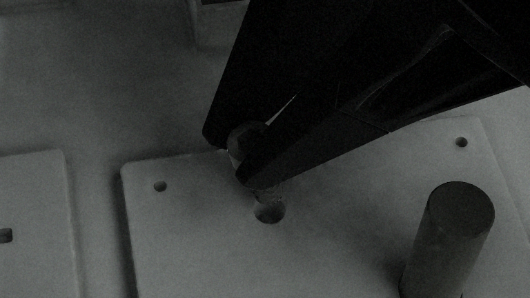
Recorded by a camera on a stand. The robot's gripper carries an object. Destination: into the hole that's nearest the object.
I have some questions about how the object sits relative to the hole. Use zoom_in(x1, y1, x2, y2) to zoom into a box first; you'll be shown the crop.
zoom_in(200, 150, 300, 250)
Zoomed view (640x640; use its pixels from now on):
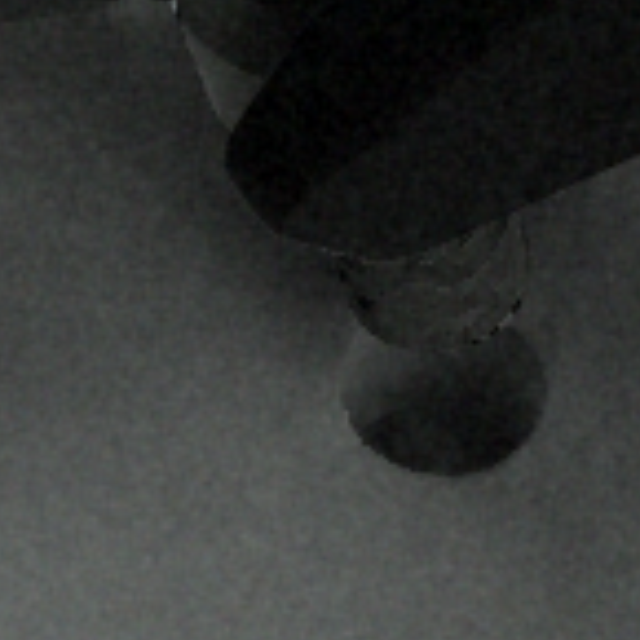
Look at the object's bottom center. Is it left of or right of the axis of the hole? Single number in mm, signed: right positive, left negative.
0
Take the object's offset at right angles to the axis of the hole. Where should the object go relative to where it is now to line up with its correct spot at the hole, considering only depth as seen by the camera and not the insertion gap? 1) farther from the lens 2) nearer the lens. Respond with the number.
2
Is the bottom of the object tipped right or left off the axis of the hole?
Right
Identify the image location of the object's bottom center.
[440, 276]
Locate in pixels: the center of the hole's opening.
[442, 385]
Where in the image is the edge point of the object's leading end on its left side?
[346, 277]
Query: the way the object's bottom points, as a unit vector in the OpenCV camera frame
[0.17, 0.50, 0.85]
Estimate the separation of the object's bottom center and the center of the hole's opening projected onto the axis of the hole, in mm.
6
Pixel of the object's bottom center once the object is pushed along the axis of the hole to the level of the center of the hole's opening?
[433, 351]
